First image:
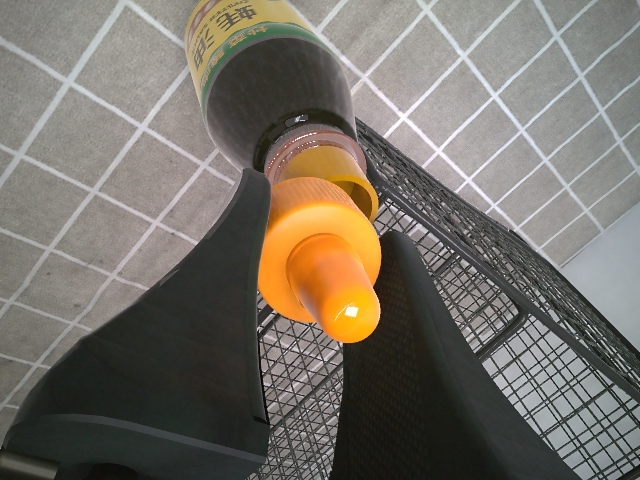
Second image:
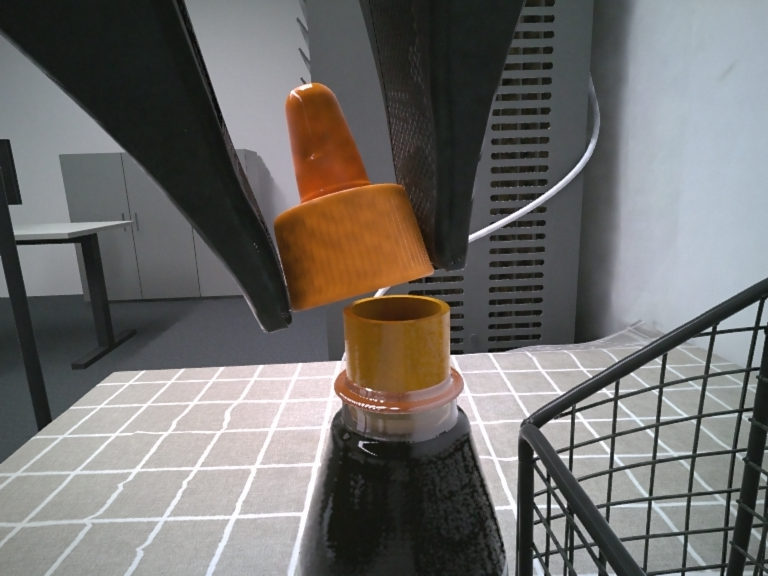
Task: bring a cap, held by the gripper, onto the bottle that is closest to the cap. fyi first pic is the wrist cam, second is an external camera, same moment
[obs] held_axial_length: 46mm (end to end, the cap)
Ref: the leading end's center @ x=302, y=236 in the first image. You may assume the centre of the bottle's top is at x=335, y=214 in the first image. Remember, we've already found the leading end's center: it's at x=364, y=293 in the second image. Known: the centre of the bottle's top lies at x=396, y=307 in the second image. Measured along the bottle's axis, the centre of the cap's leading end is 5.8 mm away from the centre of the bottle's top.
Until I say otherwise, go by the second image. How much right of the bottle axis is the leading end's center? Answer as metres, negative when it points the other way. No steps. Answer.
-0.0072
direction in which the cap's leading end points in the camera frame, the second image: [0.27, 0.96, 0.01]
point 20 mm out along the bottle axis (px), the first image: x=360, y=261
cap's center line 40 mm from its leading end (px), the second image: x=314, y=115
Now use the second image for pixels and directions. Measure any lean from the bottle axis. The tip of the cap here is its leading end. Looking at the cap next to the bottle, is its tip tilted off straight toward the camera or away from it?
Its tip is tilted off toward the camera.
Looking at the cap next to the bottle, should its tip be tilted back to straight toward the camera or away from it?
Its tip should be tilted back away from the camera.
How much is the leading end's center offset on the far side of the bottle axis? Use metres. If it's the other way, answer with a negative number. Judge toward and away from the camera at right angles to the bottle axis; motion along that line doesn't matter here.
-0.0080
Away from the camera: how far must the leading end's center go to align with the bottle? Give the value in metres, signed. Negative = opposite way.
0.0080
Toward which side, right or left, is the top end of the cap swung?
left
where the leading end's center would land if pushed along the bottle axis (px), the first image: x=296, y=223
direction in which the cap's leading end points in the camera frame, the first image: [-0.25, -0.34, 0.91]
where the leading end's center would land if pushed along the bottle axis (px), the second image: x=365, y=318
